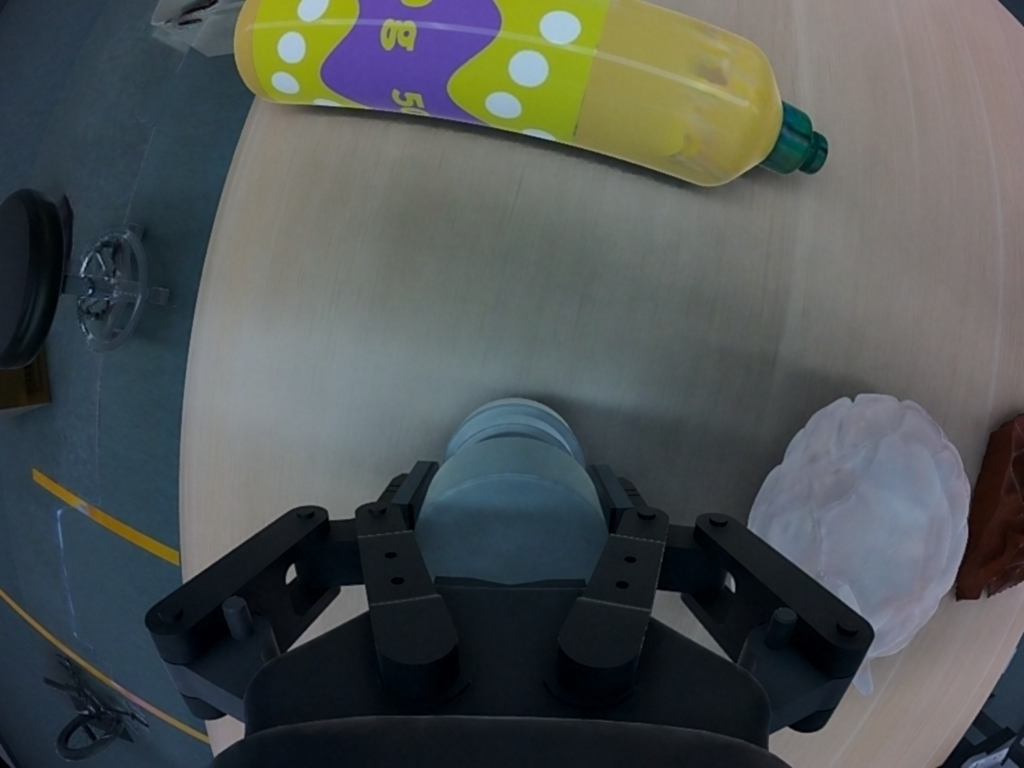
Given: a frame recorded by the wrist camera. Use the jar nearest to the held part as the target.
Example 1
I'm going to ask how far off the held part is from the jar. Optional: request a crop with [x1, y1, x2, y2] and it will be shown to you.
[370, 300, 690, 620]
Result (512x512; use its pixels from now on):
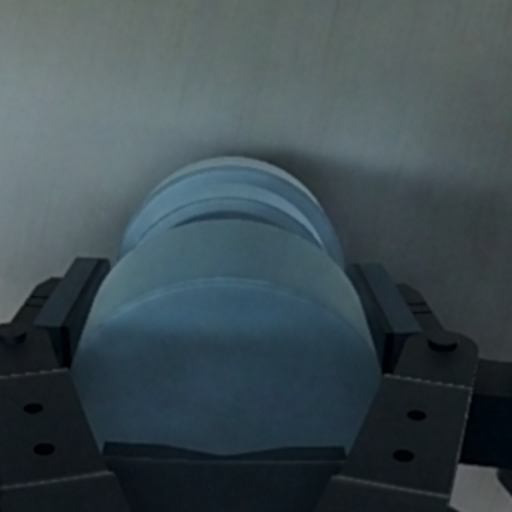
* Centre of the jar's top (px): (228, 305)
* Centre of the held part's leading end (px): (226, 346)
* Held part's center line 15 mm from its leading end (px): (225, 392)
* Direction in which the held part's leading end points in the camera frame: [0.01, -0.29, 0.96]
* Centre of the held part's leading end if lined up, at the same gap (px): (227, 316)
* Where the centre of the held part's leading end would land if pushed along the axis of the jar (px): (227, 334)
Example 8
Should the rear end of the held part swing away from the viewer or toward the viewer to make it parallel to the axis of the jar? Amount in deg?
12° toward
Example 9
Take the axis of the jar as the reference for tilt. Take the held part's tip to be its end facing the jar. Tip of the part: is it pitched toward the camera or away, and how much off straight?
Toward, 12°
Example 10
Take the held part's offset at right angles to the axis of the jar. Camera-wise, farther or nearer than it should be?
Farther
